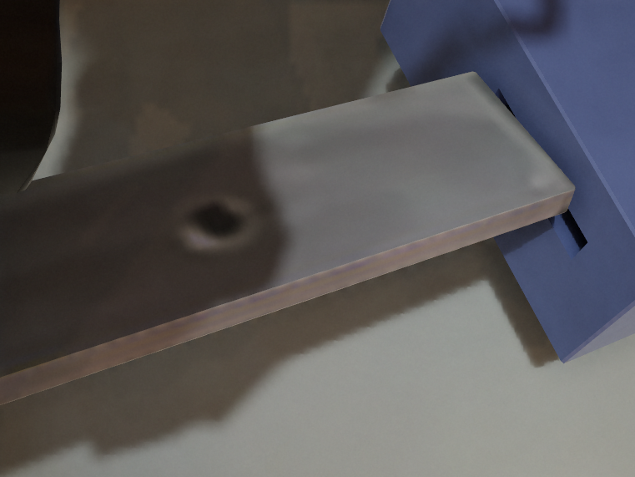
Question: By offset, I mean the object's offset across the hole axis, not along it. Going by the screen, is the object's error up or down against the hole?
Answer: The error is up on the screen.
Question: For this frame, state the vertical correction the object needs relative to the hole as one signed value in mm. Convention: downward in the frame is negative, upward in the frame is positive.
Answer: -6.5 mm
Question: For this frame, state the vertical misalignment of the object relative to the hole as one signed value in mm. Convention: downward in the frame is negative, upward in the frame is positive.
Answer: +6.5 mm
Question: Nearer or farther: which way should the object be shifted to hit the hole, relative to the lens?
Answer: Farther
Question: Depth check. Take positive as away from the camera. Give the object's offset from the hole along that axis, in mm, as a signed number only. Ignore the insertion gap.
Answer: -5.5
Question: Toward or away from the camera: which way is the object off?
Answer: Toward the camera
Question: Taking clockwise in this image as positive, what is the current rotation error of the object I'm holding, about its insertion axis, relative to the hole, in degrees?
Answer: -16.5°
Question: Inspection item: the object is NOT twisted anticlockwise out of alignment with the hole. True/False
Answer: False
